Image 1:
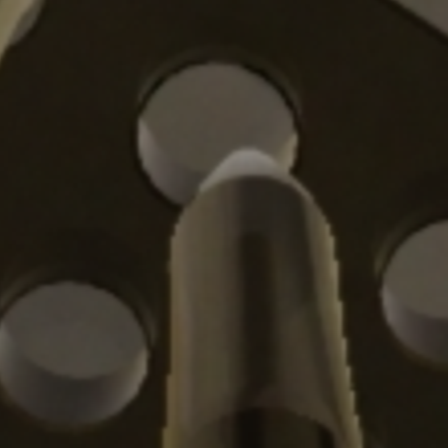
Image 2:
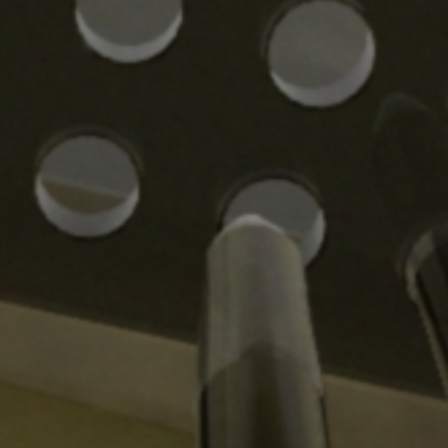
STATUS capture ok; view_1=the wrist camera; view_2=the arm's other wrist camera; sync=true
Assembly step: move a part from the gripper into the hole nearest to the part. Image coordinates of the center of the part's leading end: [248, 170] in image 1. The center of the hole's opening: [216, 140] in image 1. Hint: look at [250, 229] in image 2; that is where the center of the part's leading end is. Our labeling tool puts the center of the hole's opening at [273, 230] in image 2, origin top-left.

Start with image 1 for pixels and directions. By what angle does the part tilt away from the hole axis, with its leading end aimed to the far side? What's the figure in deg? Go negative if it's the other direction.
-1

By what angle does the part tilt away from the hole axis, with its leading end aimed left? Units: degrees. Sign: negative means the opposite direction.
1

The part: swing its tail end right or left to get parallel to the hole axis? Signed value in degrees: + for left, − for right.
1

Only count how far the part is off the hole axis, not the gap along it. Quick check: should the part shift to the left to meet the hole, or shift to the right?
It should shift to the left.

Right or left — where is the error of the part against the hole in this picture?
Right

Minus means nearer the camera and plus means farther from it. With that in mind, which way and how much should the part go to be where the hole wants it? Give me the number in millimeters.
-1 mm

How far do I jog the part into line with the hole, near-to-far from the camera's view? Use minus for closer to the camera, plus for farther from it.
-1 mm
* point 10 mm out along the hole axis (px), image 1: [214, 183]
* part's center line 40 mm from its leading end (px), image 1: [259, 391]
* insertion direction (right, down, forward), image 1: [-0.04, -0.37, 0.93]
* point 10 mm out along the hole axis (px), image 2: [278, 258]
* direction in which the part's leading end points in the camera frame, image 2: [0.05, -0.43, 0.90]
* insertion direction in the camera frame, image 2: [0.03, -0.44, 0.90]
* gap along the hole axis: 2 mm
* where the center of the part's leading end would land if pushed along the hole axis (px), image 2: [249, 223]
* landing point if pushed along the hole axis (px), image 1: [248, 162]

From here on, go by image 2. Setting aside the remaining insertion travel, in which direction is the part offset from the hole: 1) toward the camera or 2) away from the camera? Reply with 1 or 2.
1

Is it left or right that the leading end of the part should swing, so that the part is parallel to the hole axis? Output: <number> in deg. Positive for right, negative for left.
-1

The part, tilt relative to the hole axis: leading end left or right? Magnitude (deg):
right, 1°

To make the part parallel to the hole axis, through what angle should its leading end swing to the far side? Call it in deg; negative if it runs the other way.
-1

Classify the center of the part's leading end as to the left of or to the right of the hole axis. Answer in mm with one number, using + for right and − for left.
-2

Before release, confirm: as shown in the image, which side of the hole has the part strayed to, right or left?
Left
